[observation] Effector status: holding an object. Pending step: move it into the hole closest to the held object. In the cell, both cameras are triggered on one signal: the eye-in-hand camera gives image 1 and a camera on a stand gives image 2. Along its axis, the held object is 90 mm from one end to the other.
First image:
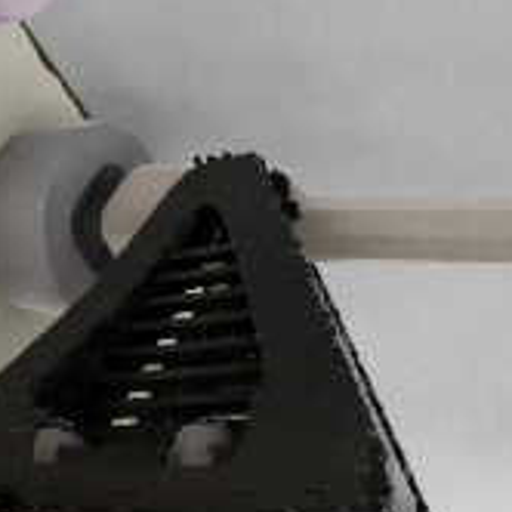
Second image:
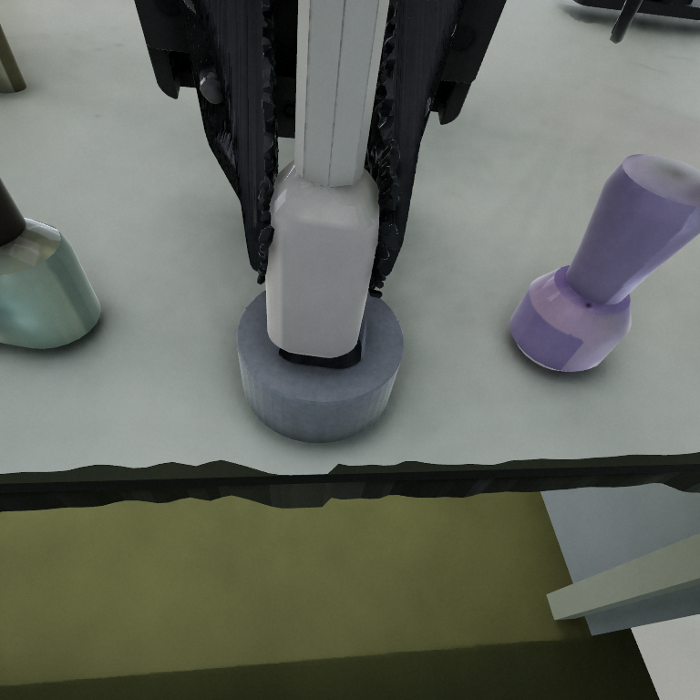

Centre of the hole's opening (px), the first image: (110, 223)
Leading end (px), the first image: (132, 222)
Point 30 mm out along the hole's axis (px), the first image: (229, 229)
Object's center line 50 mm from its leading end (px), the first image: (346, 231)
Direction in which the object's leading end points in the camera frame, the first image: [-0.84, 0.05, 0.55]
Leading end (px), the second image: (314, 327)
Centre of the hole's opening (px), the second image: (322, 331)
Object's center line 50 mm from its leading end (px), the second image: (332, 124)
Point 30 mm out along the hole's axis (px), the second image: (330, 238)
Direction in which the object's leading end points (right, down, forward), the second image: [-0.12, 0.63, 0.77]
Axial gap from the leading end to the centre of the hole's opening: 3.9 mm
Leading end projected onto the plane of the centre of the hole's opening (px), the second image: (314, 336)
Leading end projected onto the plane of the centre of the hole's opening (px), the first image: (118, 221)

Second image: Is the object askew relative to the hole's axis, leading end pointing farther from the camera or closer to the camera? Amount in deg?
0°

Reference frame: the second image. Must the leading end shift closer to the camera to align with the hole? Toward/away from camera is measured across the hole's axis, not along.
No

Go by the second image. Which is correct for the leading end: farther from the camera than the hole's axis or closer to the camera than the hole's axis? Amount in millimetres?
Closer, 2.1 mm

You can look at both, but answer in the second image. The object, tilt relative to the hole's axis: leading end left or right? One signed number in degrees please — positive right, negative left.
-1

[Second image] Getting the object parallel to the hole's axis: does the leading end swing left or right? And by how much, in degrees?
Right, 1°
